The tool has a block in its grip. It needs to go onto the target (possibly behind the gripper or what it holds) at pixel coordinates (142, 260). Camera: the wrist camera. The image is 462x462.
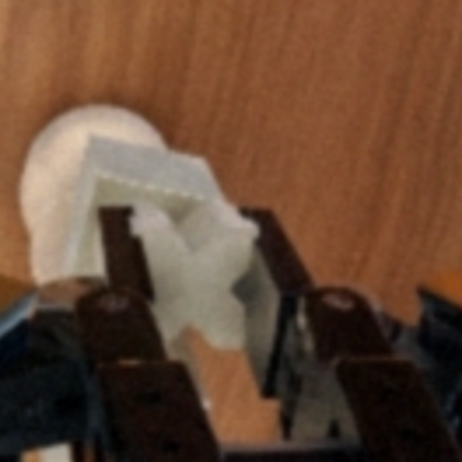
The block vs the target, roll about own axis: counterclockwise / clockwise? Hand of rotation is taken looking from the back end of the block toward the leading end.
counterclockwise
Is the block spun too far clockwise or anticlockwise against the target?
anticlockwise
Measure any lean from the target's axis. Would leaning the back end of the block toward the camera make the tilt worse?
Yes
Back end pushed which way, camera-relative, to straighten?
Away from the camera.
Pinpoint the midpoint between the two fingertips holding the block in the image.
(179, 251)
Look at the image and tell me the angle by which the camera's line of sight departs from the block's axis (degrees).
16
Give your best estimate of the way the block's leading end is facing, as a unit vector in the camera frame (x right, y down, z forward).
[0.01, -0.09, 1.00]
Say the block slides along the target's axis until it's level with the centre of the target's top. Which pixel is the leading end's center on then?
(170, 249)
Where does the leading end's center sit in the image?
(173, 257)
